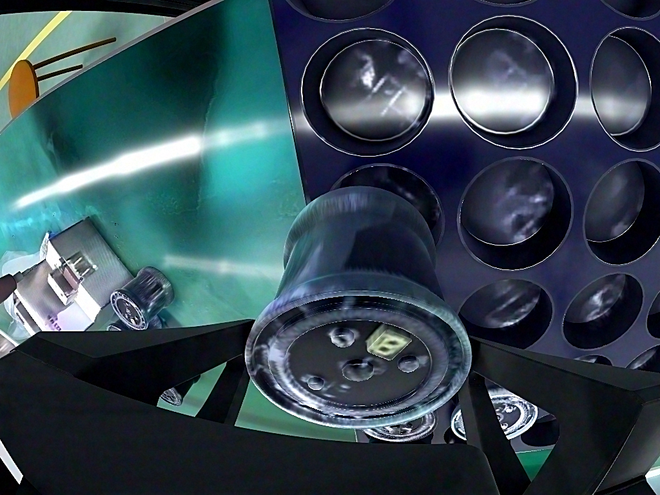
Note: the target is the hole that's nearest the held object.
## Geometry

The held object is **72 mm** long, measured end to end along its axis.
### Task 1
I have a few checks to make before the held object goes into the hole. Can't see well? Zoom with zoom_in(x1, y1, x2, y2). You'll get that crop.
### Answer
zoom_in(170, 40, 550, 420)
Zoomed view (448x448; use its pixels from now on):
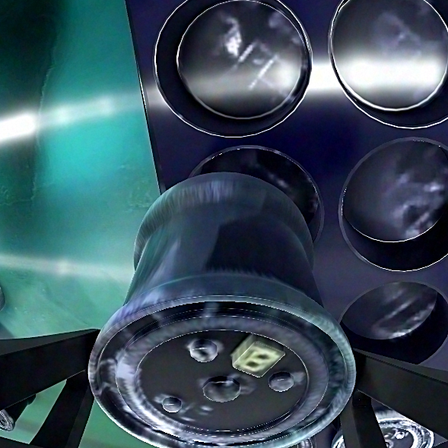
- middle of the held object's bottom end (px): (223, 252)
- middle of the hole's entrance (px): (250, 214)
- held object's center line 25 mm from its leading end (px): (223, 289)
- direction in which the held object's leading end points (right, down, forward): [0.08, -0.52, 0.85]
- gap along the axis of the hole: 49.9 mm
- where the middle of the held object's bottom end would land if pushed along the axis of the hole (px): (242, 206)
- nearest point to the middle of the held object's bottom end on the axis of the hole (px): (234, 261)
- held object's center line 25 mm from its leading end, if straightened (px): (210, 285)
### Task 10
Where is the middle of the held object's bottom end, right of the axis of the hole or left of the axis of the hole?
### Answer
left
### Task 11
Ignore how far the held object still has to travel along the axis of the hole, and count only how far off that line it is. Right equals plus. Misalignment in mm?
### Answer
-5.6 mm
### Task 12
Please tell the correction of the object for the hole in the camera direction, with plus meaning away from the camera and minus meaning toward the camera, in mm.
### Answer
+2.6 mm
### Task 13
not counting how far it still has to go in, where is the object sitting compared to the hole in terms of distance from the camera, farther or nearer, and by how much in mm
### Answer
nearer, 2.6 mm
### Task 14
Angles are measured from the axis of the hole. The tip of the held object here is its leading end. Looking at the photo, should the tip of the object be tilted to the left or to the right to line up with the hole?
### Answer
To the right.
